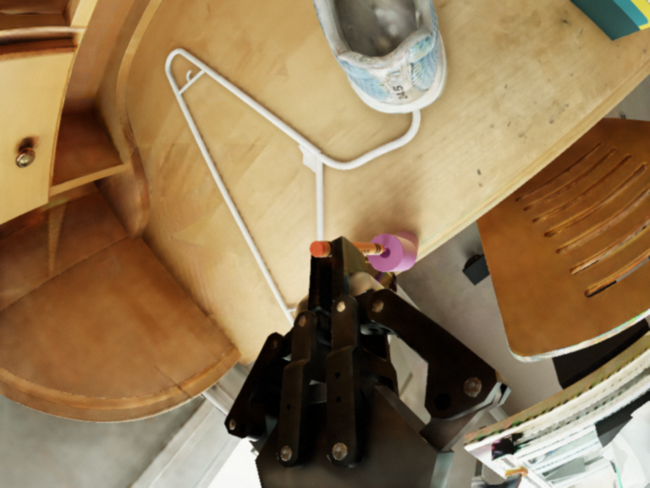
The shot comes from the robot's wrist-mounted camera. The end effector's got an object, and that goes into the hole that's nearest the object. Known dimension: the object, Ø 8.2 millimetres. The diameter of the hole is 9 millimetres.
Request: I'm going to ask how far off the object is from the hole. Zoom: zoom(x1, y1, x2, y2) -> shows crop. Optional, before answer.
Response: zoom(320, 200, 420, 300)
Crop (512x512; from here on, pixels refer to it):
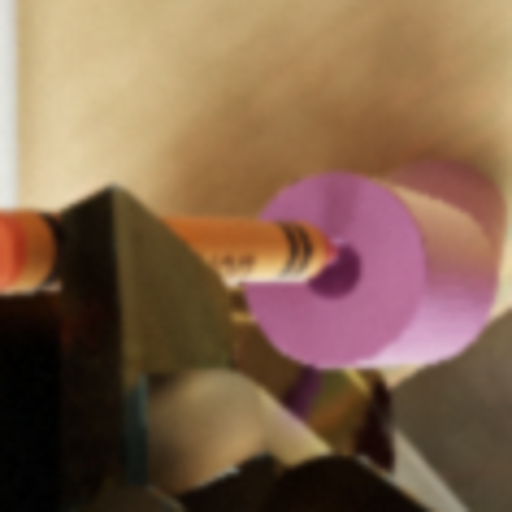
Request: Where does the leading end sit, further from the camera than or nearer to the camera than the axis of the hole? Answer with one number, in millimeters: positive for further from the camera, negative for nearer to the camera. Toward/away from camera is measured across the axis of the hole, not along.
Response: 0.4
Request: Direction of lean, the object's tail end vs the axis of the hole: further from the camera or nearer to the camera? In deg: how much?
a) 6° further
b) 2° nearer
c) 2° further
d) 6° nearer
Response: c
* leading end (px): [327, 250]
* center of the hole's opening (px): [332, 269]
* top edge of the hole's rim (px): [337, 239]
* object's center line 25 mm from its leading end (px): [257, 250]
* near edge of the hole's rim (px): [361, 273]
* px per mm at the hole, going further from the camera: 6.4
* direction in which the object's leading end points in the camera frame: [0.54, 0.01, 0.84]
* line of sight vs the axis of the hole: 19°
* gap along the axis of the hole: 2.4 mm
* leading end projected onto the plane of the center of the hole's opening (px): [332, 251]
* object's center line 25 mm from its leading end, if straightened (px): [265, 240]
